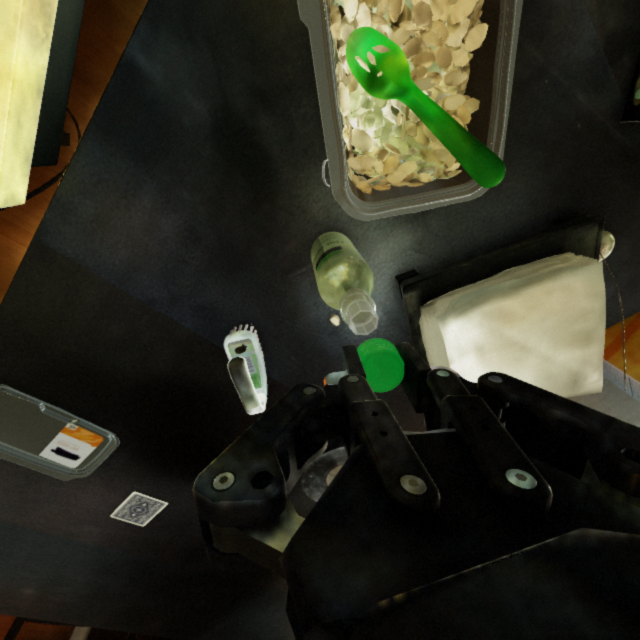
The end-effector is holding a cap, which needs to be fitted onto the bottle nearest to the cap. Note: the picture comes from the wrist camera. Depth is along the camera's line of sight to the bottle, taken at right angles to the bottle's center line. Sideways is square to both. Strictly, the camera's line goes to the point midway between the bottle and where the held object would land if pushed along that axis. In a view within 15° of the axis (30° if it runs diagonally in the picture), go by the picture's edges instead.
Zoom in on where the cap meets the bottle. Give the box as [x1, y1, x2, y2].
[320, 250, 450, 380]
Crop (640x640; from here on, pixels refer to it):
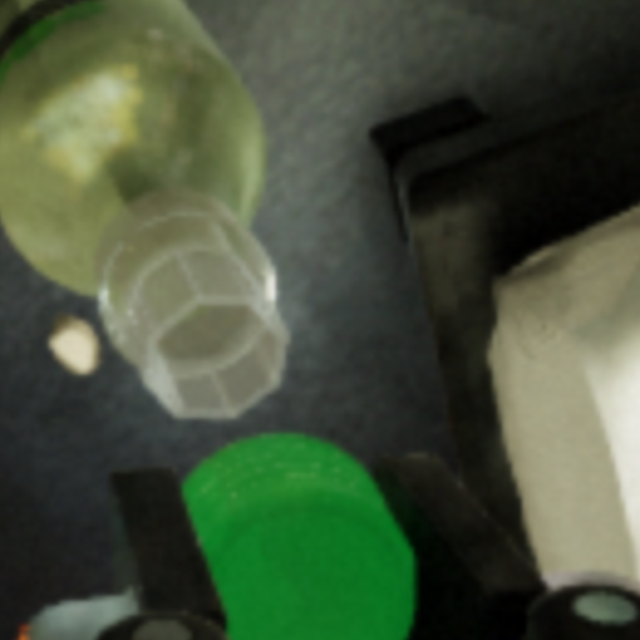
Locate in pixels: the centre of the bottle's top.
[216, 358]
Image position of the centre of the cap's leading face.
[272, 529]
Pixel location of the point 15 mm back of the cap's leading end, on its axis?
[298, 590]
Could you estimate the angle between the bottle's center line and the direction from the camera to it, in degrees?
33°
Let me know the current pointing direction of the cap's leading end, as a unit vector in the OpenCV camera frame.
[-0.01, -0.31, 0.95]
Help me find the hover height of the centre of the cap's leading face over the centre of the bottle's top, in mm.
32 mm
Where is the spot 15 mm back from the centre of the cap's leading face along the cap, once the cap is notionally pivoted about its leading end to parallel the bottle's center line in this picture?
[308, 612]
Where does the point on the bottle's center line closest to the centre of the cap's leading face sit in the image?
[279, 495]
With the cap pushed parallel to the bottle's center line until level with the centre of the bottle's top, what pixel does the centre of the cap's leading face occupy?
[210, 390]
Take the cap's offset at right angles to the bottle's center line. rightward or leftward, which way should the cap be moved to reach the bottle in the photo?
rightward
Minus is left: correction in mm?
2 mm
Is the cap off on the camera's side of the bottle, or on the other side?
the other side
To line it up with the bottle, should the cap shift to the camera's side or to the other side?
the camera's side
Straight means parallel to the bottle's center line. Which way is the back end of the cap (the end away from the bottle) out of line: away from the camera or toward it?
Toward it
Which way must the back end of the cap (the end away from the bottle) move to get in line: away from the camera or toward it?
Away from the camera
